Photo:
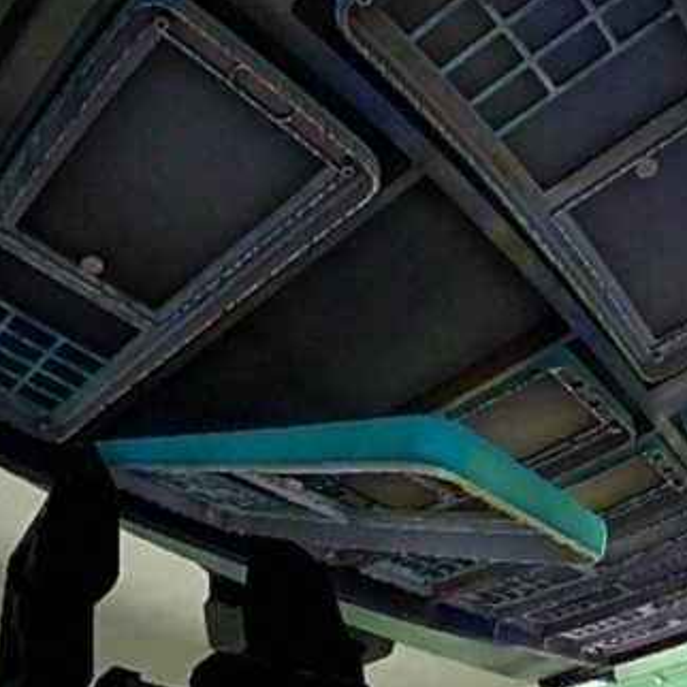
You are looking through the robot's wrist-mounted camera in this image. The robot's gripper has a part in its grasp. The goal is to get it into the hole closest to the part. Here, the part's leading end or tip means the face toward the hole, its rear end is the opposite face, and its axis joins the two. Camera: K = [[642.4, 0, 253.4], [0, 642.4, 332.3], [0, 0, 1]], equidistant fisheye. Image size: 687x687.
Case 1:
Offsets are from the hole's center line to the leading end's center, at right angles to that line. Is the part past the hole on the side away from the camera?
No
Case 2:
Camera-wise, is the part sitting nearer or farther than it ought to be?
nearer
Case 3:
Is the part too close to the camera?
Yes.
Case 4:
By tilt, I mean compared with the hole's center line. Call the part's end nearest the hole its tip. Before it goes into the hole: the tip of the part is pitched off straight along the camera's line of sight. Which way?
Toward the lens
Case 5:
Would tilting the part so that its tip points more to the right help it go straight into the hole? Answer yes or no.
no
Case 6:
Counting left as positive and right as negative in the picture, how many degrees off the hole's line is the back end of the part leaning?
14°
